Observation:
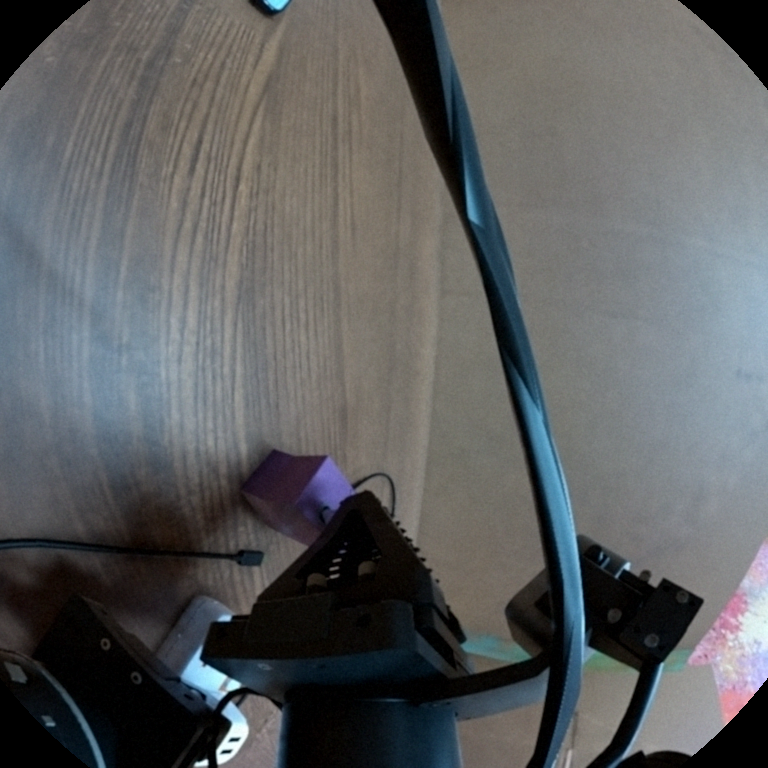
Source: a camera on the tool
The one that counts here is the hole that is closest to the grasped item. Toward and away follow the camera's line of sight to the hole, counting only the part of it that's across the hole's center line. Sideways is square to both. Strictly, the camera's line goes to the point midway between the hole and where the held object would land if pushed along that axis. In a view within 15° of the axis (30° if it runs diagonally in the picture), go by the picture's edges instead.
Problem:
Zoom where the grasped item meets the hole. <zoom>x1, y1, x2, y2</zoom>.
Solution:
<zoom>280, 450, 380, 550</zoom>
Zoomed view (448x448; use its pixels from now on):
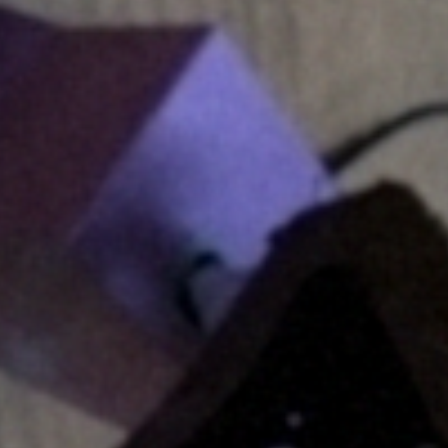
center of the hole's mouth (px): x=224, y=311
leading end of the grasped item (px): x=214, y=312
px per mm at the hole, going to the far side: 5.4
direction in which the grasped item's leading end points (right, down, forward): [-0.82, 0.16, 0.55]
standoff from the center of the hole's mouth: 1 mm
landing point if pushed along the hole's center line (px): x=206, y=310
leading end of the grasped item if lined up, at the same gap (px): x=232, y=312
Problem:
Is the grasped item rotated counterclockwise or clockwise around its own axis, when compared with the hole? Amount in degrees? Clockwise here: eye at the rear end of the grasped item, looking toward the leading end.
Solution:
22° clockwise
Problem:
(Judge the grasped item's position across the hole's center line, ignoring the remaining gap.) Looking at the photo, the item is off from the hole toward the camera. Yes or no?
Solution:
Yes
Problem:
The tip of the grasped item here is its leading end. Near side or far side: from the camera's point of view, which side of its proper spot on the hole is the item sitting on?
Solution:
Near side
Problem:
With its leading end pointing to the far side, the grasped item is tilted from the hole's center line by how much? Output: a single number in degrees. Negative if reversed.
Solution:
0
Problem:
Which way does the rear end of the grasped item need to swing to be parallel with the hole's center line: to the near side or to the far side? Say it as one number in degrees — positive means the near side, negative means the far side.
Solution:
0
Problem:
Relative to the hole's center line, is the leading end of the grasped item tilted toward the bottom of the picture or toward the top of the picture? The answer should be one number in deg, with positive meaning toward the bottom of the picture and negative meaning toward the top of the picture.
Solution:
0
